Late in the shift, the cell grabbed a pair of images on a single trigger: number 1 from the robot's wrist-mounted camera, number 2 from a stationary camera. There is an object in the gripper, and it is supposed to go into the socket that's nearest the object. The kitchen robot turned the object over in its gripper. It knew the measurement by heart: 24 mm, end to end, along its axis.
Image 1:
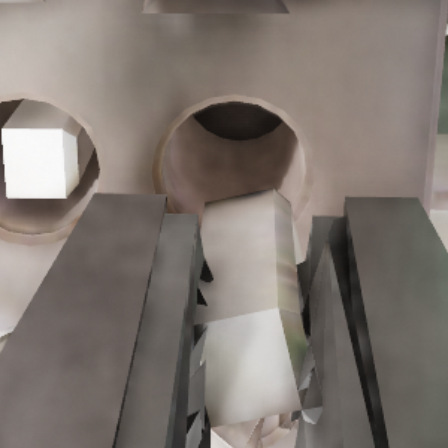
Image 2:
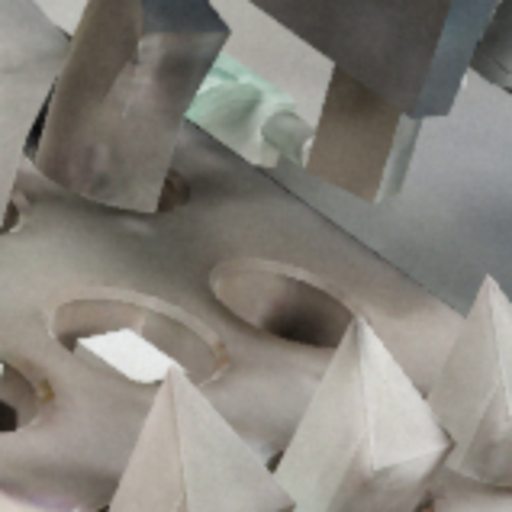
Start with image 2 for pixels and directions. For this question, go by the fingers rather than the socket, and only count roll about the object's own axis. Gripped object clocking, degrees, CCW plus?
+14°
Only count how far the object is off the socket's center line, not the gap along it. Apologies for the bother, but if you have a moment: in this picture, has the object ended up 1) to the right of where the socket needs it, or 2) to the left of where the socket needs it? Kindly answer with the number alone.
1
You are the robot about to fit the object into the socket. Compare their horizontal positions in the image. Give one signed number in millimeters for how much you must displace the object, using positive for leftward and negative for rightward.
+1.4 mm
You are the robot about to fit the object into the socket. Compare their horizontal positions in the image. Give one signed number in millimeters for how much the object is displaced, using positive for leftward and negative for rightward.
-1.4 mm
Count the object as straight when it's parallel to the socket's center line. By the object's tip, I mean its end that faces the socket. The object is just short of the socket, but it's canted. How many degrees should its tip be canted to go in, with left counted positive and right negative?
+3°
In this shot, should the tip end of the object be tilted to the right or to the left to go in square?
It should be tilted to the left.
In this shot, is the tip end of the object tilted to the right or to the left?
It's tilted to the right.
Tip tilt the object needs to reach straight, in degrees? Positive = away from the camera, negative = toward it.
+2°
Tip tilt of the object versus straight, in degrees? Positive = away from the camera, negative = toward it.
-2°
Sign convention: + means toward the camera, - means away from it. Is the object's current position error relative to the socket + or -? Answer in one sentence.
The error is -.
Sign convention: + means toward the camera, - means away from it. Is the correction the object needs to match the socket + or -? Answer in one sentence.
The correction is +.
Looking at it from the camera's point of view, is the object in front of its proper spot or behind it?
behind
